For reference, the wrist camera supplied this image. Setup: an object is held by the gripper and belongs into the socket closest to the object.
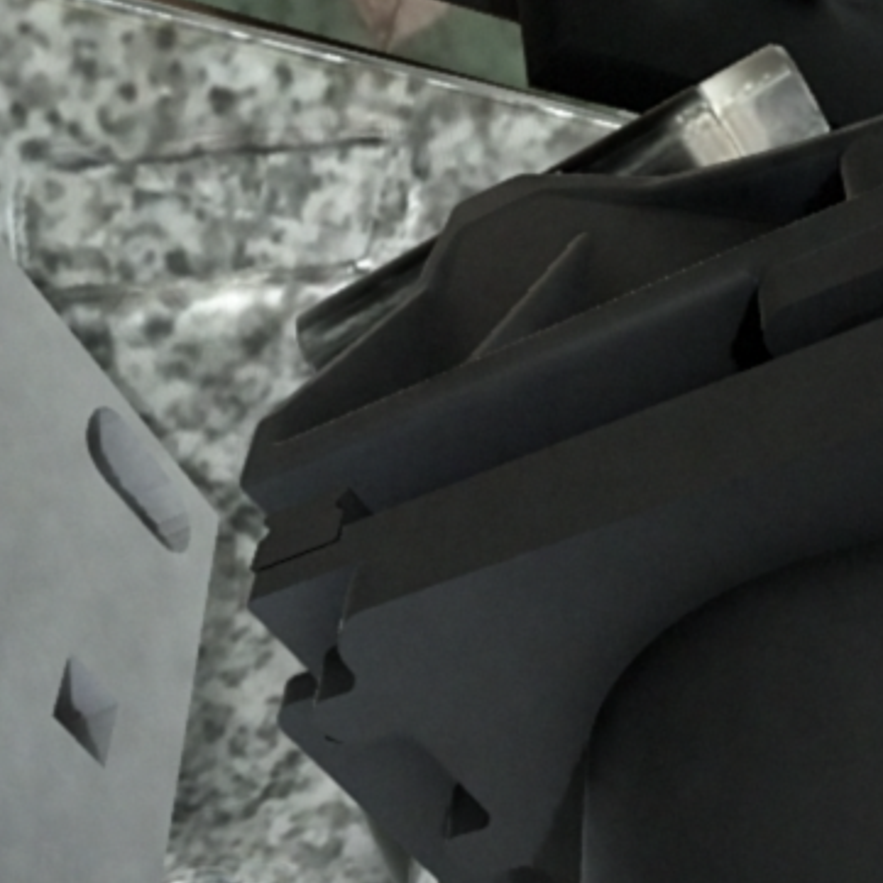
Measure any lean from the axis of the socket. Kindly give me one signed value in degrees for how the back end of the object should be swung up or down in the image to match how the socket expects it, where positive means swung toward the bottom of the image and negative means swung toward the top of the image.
+5°

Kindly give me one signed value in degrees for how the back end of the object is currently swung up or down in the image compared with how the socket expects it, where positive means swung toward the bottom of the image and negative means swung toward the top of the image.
-5°

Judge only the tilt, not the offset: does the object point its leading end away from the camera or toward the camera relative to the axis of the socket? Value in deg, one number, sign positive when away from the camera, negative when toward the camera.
0
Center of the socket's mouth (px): (141, 481)
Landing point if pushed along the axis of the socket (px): (142, 467)

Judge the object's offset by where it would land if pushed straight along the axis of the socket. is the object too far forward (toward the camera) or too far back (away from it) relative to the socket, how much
too far back, 2.3 mm
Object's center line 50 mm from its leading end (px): (627, 215)
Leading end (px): (335, 380)

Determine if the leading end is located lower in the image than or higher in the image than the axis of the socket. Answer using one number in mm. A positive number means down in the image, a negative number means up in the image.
-1.8

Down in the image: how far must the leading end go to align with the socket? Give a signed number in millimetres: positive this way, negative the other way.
1.8
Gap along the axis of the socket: 34.9 mm
